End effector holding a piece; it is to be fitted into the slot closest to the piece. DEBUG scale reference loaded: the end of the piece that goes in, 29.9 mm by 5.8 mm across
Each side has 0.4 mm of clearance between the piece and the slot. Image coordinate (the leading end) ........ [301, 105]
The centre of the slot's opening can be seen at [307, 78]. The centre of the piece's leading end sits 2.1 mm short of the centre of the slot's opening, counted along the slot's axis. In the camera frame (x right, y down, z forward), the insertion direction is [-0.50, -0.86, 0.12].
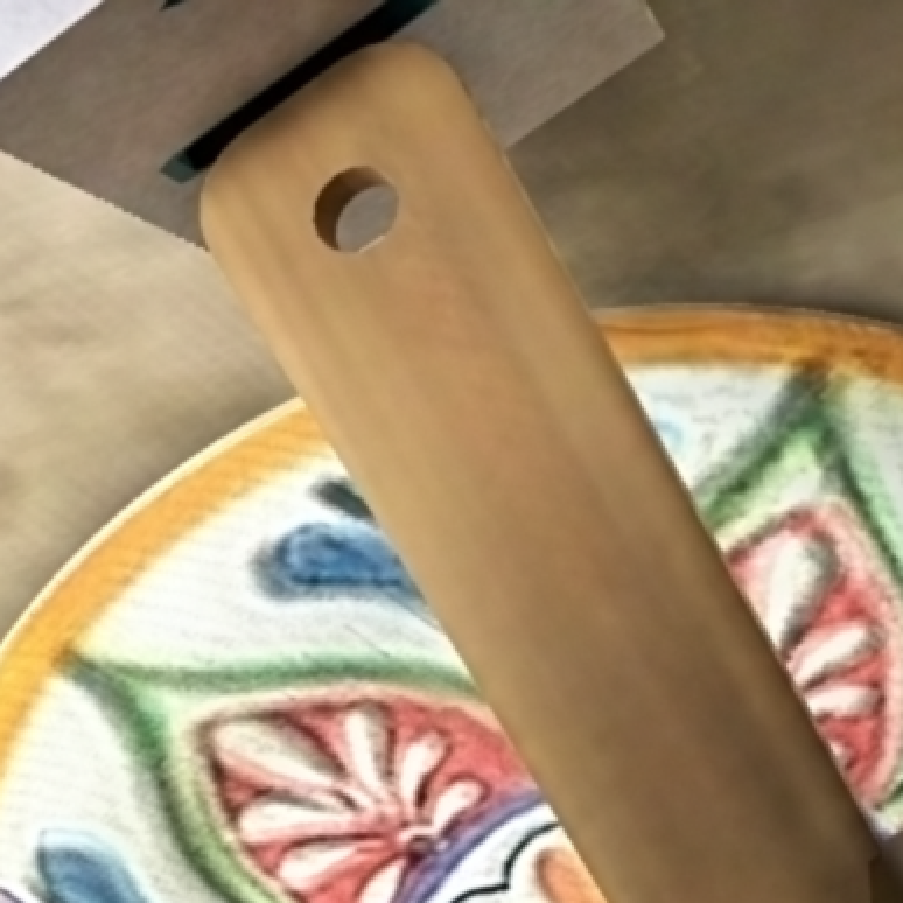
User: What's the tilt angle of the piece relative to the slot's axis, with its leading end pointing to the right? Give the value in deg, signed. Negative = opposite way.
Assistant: 1
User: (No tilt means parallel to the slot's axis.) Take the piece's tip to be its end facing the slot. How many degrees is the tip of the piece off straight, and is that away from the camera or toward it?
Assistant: 7°, away from the camera
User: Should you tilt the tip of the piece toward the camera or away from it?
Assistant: toward
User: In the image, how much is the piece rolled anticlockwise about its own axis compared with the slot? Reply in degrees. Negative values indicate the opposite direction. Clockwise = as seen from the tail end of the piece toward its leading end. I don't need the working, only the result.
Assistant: 0
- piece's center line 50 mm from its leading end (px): [539, 522]
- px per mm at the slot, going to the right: 10.0
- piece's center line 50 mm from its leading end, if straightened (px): [552, 531]
